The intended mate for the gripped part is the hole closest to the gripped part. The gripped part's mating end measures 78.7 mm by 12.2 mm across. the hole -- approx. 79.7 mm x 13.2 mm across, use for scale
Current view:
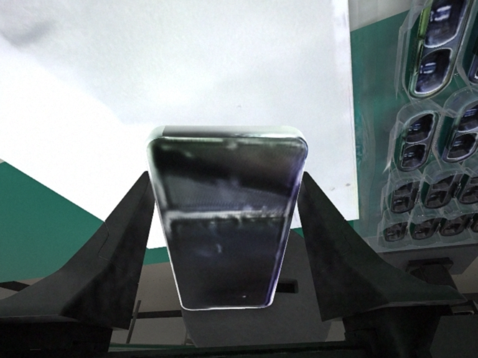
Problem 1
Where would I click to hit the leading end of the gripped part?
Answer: x=227, y=302

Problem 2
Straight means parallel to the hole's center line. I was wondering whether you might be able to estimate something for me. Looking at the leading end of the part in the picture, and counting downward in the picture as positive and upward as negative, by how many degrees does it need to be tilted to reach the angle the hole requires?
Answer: -14°

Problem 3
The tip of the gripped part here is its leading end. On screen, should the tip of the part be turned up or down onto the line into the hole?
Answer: up

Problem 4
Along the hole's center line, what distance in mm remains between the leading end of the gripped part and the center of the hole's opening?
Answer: Unclear at this size: roughly 0 to 19 mm. A closer look would help.

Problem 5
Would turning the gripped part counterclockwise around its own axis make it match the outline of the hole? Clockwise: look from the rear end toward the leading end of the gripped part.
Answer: No

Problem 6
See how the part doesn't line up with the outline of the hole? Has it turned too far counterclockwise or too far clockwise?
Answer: counterclockwise

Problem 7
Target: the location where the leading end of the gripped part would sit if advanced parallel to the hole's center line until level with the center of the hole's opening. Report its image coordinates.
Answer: x=227, y=304

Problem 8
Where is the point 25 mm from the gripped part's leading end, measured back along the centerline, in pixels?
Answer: x=227, y=288

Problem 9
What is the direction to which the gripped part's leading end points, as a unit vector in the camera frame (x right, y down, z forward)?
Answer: [-0.03, 0.80, 0.60]

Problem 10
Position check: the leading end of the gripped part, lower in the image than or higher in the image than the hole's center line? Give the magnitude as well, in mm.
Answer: 17.6 mm lower

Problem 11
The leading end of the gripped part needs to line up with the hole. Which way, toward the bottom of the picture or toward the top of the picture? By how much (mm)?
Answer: 17.6 mm up

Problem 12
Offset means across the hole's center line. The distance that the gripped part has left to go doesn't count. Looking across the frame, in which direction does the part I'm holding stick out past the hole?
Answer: To the left.

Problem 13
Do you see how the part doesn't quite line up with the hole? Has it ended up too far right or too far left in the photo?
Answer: It's ended up too far left.

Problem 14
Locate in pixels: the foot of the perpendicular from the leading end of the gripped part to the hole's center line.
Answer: x=256, y=282

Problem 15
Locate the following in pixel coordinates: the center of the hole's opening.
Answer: x=256, y=283
